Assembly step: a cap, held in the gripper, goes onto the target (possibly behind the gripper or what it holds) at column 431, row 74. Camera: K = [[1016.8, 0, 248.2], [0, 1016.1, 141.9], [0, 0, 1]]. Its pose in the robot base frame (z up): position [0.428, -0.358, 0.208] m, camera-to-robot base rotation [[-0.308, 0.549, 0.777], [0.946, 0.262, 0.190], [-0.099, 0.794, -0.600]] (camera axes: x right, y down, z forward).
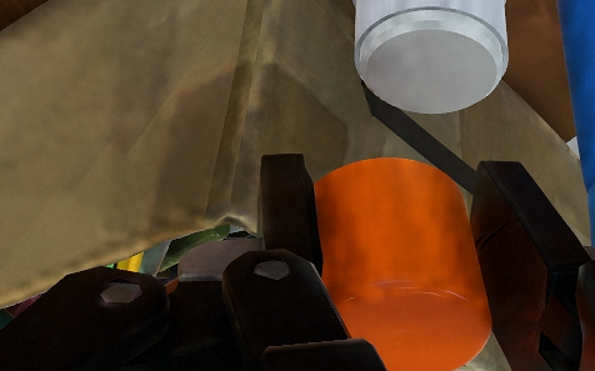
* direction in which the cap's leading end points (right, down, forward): [-0.01, -0.71, 0.71]
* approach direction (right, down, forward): [0.10, -0.79, 0.60]
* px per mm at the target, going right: 6.3
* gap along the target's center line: 15 mm
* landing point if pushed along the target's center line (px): (383, 142)
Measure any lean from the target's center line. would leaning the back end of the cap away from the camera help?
yes
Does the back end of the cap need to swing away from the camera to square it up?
Yes
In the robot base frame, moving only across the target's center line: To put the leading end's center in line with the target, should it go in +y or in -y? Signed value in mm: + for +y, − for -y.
0
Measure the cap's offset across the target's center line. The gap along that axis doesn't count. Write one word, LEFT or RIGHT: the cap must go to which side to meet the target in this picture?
RIGHT
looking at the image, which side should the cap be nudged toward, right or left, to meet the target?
right
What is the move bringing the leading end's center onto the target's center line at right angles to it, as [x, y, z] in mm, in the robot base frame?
[-19.9, -0.4, 0.0]
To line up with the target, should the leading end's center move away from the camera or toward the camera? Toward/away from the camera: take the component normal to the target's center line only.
toward
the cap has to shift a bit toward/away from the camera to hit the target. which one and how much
toward, 18 mm
